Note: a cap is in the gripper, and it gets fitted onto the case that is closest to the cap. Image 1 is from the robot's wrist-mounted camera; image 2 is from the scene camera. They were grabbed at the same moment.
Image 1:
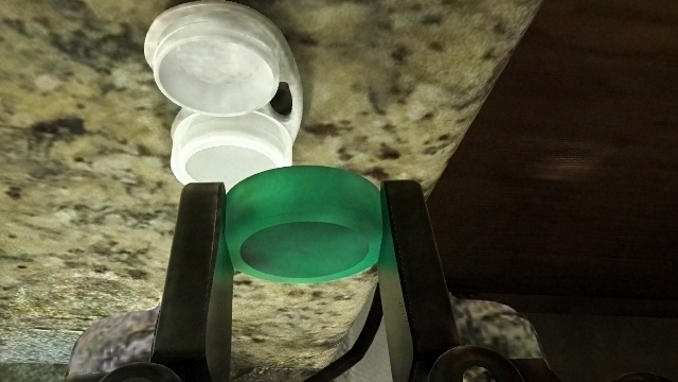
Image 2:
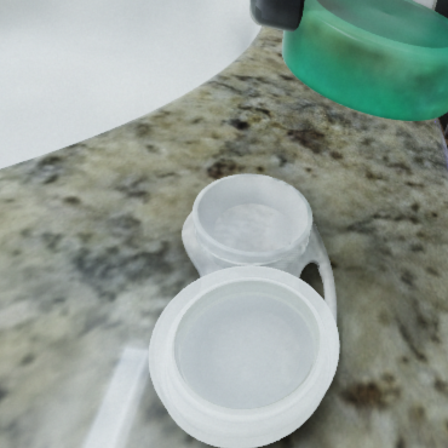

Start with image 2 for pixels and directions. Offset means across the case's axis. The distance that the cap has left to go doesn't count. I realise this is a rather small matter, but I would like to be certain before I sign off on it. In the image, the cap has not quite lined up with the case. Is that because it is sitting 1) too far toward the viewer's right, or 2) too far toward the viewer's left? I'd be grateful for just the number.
1
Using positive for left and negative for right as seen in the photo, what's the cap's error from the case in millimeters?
-18.1 mm
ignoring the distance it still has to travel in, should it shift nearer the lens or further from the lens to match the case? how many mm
nearer the lens, 5.0 mm
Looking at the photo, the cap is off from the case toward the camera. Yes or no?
No
